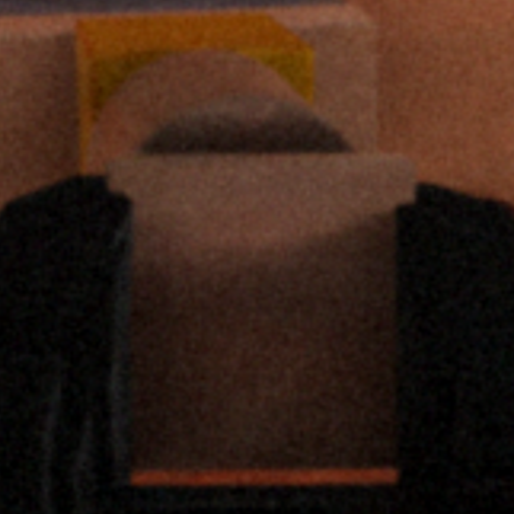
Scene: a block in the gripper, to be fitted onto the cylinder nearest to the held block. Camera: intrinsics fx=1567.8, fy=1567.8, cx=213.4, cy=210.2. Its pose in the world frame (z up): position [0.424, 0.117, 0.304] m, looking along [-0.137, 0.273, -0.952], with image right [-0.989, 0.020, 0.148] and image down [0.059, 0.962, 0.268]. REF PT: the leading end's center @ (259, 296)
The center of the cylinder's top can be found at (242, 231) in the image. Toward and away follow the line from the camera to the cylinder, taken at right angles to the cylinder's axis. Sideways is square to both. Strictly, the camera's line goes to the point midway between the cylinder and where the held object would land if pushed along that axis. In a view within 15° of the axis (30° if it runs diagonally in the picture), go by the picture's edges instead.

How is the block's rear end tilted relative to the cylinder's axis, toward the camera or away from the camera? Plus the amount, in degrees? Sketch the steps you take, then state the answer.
If it were straight, the block would be seen about 21° from end-on
It's seen about 8° from end-on
Its rear end leans 21 - 8 = 13° toward the camera, so its leading end points away from the camera
So: Toward, 13°
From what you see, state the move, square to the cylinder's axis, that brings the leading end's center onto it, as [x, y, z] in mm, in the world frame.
[0.7, -5.4, 0.0]
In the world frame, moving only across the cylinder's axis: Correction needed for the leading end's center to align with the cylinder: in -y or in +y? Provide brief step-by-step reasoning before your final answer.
Move right ≈ 1.8 mm, along [-0.89, -0.46, 0.00]
Move away from the camera ≈ -5.2 mm, along [-0.46, 0.89, 0.00]
y: 1.8 × -0.46 + -5.2 × 0.89 = -5.5 mm
So: -y
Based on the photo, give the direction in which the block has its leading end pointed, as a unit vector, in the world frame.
[-0.15, 0.19, -0.97]
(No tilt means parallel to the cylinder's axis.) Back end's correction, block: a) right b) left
a
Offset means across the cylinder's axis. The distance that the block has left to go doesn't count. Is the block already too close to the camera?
No
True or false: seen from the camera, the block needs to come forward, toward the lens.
True
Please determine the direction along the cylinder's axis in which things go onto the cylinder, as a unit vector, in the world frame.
[0.00, 0.00, -1.00]
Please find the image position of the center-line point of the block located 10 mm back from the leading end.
(261, 310)
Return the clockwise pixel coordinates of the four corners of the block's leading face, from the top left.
(116, 154), (400, 152), (400, 435), (120, 436)
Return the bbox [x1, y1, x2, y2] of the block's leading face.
[116, 152, 400, 436]
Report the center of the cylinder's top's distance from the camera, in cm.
16.7 cm
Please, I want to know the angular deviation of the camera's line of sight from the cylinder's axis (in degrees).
19°
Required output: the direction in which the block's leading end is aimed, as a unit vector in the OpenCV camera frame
[0.01, -0.09, 1.00]
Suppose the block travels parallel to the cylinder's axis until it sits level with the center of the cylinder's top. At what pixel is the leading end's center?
(250, 279)
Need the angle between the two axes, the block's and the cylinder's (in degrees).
14°
